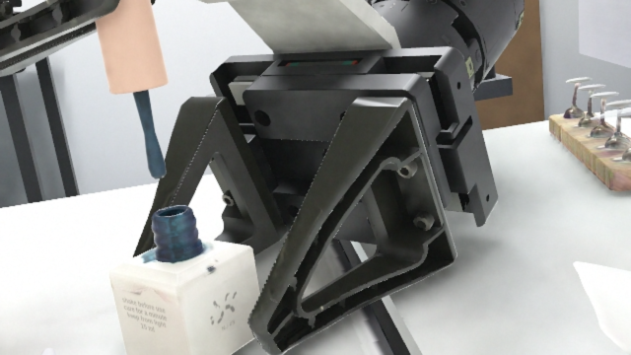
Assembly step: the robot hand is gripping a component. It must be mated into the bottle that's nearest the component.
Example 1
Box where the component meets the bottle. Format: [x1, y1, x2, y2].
[80, 100, 250, 270]
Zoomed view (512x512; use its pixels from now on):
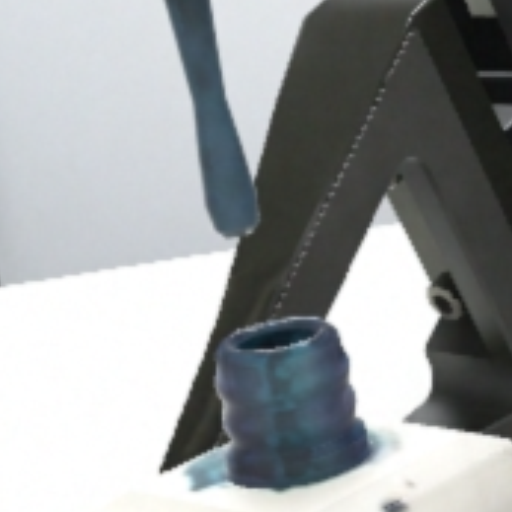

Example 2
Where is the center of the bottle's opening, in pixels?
[275, 335]

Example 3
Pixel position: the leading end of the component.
[238, 235]

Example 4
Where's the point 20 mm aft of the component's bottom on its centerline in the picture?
[191, 20]

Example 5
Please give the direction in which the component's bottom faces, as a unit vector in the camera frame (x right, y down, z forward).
[0.15, 0.96, 0.25]

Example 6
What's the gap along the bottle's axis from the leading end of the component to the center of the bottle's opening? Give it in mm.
10 mm

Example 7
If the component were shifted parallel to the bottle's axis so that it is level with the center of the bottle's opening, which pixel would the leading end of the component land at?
[258, 336]

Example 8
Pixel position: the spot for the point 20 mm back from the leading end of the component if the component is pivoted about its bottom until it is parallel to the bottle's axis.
[196, 20]

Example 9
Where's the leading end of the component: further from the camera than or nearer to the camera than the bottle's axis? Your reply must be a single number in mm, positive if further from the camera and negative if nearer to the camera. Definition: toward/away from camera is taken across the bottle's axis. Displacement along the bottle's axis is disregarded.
1
